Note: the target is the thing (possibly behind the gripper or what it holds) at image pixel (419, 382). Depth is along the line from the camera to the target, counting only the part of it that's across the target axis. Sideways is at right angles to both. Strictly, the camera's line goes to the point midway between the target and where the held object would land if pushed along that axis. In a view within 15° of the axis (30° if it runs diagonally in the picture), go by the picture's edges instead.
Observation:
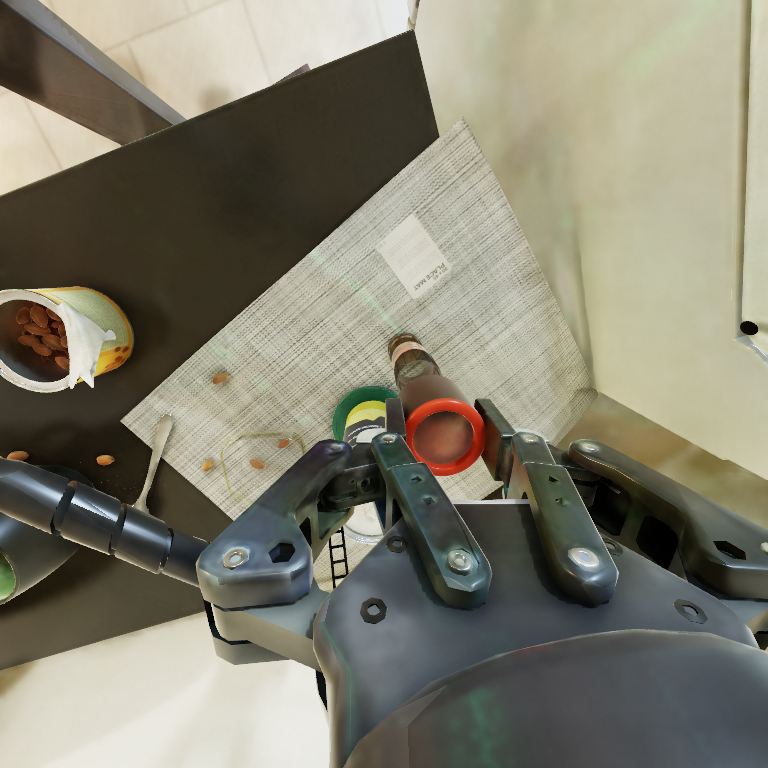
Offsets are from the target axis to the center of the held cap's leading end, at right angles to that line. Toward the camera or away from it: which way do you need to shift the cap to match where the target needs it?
Away
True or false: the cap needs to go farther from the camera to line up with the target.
True
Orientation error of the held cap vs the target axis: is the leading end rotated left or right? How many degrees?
1 degree right
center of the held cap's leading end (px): x=430, y=409
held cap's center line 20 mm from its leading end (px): x=436, y=425
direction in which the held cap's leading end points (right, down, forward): [-0.01, -0.32, 0.95]
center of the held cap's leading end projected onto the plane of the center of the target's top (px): x=417, y=377
